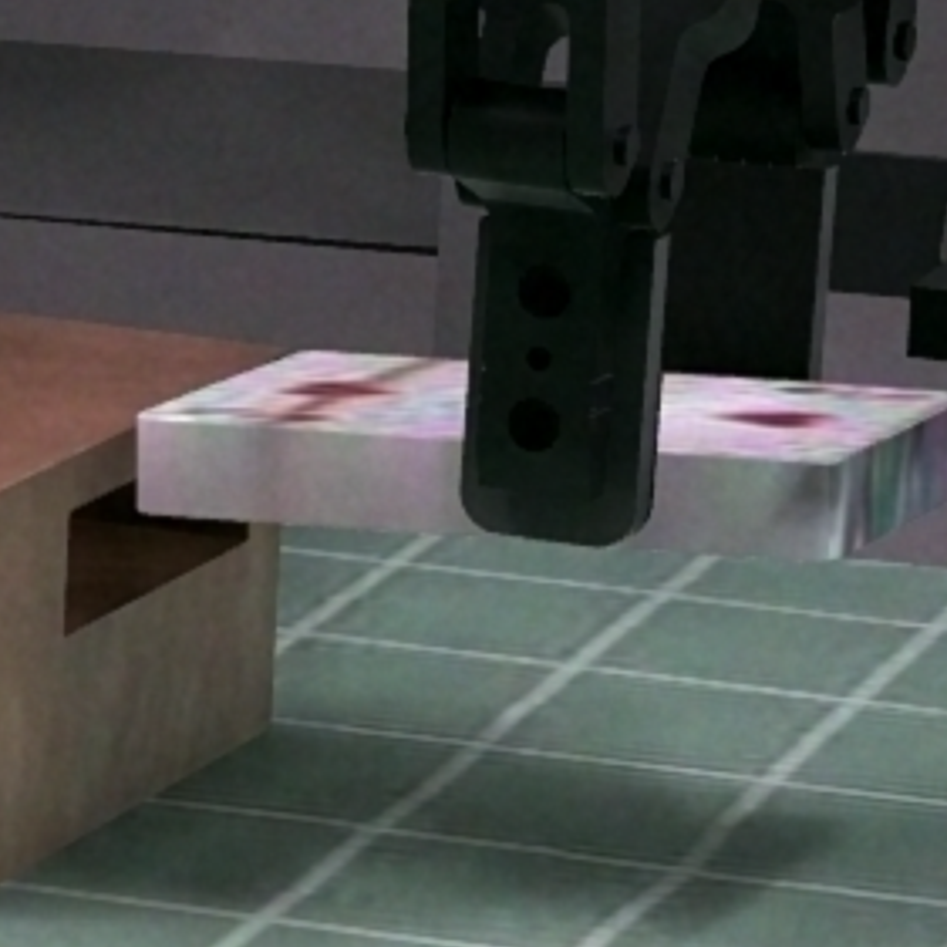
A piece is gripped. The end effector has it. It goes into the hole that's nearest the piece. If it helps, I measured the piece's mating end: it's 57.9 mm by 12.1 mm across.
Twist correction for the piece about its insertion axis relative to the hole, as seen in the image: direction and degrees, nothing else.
counterclockwise 1.9°
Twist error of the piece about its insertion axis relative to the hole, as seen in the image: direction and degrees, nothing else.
clockwise 1.9°
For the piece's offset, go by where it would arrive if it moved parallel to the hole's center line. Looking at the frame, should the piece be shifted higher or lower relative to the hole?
Lower
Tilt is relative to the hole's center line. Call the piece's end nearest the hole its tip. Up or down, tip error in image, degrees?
Down 3.4°
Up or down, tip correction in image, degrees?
Up 3.4°
